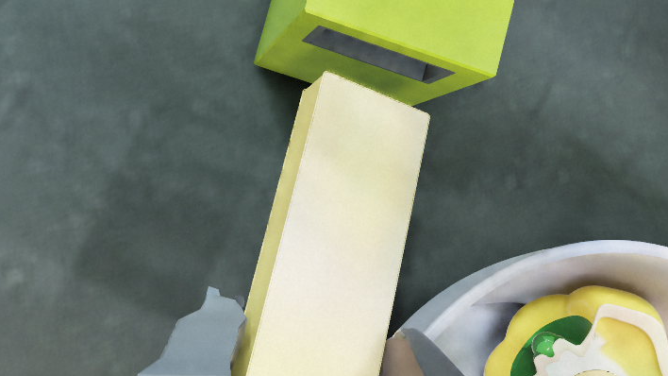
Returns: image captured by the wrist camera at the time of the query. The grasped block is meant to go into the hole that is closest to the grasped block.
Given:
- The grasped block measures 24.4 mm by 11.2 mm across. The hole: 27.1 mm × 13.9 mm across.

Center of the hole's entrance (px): [377, 56]
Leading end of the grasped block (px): [366, 101]
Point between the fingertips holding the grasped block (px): [311, 328]
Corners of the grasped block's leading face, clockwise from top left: [303, 88], [324, 69], [431, 114], [404, 129]
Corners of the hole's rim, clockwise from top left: [309, 42], [325, 28], [447, 70], [423, 81]
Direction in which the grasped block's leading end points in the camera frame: [0.21, -0.91, 0.35]
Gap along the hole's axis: 11 mm
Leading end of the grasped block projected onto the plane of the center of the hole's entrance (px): [379, 52]
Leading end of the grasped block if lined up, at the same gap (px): [364, 104]
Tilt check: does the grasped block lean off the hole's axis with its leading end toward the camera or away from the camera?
Away
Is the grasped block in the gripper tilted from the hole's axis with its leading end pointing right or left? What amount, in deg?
2° left
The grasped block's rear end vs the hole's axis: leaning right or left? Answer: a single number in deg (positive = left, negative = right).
-2
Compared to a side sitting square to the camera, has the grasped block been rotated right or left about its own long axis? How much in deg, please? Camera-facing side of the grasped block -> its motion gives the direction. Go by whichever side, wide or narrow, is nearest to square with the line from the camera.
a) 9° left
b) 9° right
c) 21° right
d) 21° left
c
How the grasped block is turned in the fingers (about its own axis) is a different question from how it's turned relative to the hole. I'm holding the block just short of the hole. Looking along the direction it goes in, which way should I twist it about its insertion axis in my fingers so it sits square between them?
Counterclockwise
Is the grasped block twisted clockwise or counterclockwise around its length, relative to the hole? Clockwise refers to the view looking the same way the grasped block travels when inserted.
Clockwise
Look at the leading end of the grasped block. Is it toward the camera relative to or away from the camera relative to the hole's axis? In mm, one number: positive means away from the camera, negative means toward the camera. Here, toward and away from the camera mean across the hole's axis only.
-4
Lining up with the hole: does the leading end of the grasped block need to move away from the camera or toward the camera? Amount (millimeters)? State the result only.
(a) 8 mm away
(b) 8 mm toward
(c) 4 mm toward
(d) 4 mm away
d
